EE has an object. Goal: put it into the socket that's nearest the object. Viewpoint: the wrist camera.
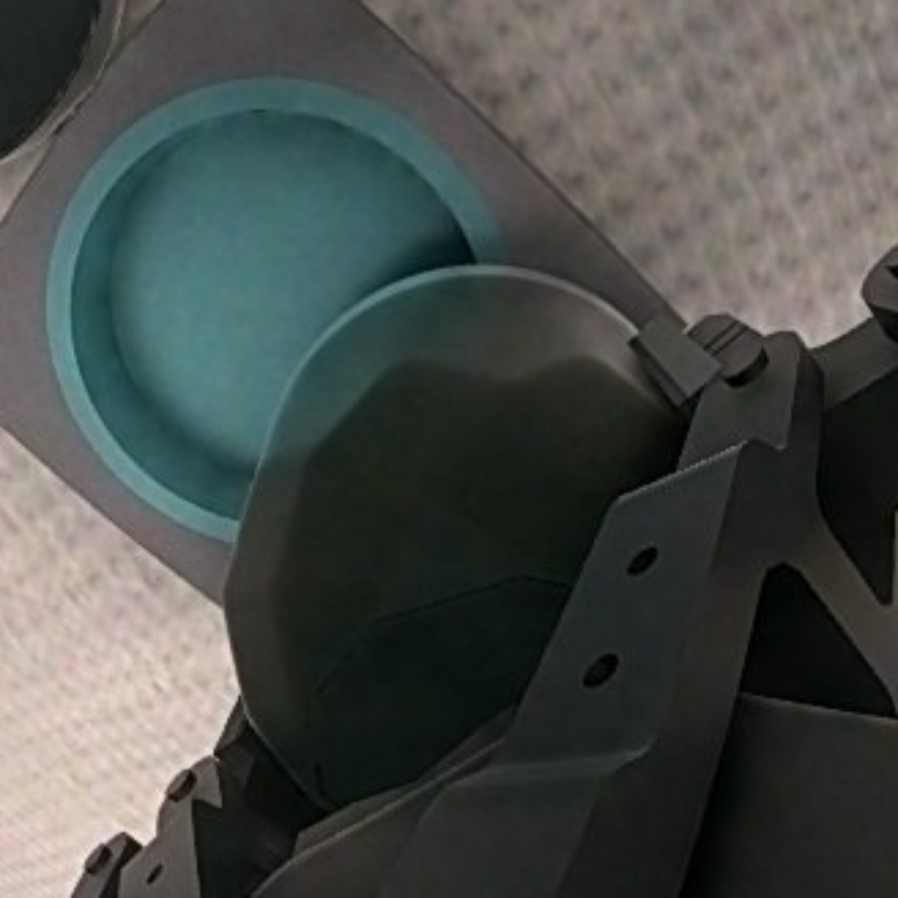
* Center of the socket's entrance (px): (267, 334)
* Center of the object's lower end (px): (481, 474)
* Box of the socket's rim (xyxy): [71, 109, 488, 527]
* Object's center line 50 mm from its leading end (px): (504, 658)
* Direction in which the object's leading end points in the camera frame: [-0.06, -0.36, 0.93]
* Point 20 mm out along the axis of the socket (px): (239, 372)
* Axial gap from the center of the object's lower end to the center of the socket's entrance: 3.8 mm
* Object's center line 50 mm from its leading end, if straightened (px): (497, 654)
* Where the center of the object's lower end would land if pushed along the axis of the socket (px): (480, 465)
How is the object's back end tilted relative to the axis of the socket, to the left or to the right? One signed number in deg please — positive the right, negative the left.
1
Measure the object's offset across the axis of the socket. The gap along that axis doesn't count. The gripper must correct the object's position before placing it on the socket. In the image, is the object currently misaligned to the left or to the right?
To the right
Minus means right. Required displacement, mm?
42.8 mm
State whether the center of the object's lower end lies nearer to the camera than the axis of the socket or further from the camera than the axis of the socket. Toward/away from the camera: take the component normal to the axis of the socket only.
Further
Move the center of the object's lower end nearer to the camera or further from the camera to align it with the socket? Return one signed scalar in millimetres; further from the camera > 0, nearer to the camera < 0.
-14.9
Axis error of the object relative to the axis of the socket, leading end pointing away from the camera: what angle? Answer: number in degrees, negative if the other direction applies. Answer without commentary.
-1
